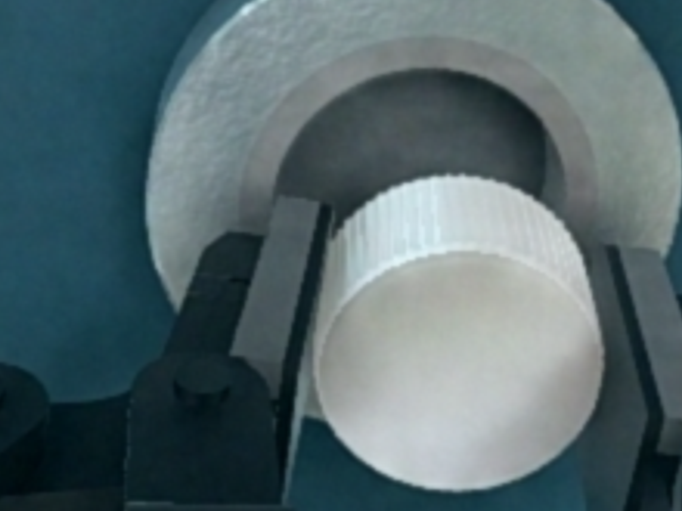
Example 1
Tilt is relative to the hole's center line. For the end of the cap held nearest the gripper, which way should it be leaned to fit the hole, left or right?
right
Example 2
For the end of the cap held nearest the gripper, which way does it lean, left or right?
left
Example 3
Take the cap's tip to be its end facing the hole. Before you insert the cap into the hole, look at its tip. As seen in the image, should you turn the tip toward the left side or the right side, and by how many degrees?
The left side, 6 degrees
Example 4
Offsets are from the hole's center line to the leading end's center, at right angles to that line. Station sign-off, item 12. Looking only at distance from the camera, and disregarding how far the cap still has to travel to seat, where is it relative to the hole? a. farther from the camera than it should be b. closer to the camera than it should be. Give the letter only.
a
